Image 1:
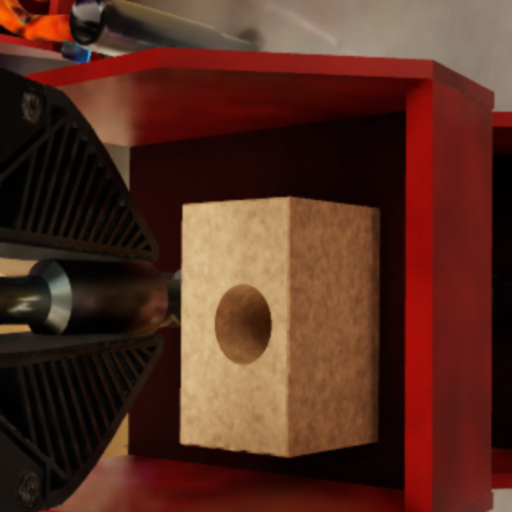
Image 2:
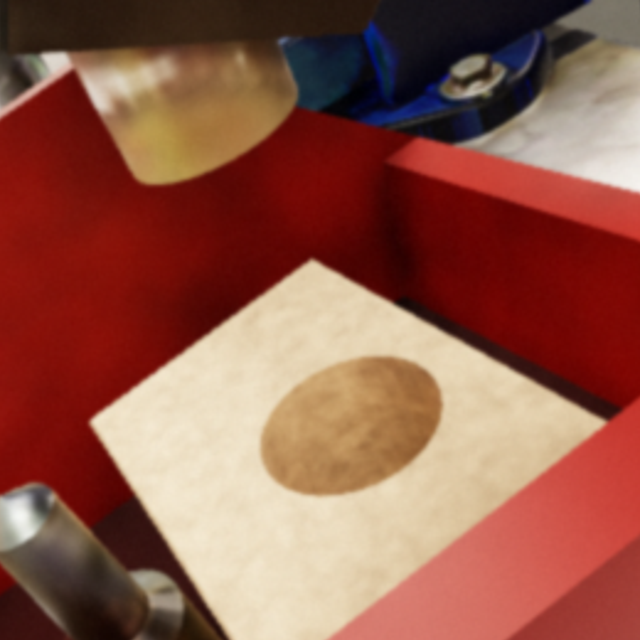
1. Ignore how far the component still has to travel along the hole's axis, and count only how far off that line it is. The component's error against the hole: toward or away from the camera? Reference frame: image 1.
Toward

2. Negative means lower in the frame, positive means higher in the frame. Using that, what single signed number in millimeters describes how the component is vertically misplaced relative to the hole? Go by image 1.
+6 mm
